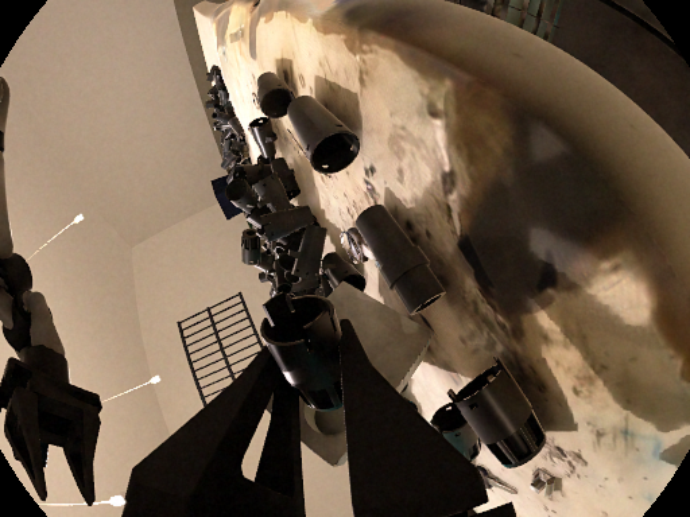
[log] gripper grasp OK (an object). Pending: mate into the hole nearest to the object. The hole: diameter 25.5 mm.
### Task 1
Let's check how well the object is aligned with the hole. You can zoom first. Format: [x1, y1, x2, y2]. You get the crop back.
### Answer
[230, 280, 450, 500]
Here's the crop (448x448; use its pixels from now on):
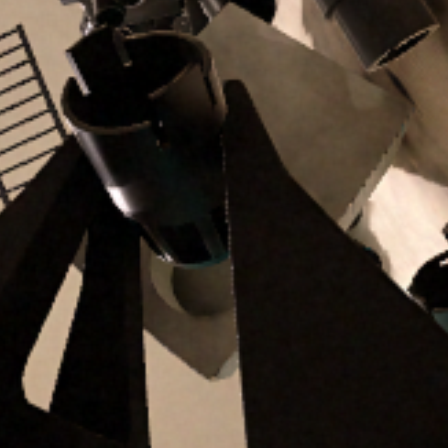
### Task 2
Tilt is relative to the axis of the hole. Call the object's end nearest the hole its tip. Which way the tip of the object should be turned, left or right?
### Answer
It should be turned to the left.
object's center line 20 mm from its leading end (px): (169, 157)
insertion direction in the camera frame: [0.10, 0.66, 0.74]
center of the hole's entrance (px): (203, 265)
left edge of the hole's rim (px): (150, 264)
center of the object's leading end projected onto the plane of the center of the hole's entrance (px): (216, 249)
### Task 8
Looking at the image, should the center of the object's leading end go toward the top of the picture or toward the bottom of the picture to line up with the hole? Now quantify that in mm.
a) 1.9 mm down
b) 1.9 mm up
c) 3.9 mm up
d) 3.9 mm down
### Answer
d
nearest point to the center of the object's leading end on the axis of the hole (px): (183, 243)
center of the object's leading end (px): (200, 224)
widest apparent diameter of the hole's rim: 107 px
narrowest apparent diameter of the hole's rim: 101 px
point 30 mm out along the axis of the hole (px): (179, 238)
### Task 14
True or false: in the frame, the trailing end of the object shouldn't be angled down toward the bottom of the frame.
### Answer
False
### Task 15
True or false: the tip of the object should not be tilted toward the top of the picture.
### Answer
False
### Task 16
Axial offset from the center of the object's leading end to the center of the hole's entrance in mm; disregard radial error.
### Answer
Can't tell exactly when looking along the axis: probably 13 to 27 mm. A look from the side would help.
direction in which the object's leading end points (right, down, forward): [0.23, 0.87, 0.43]
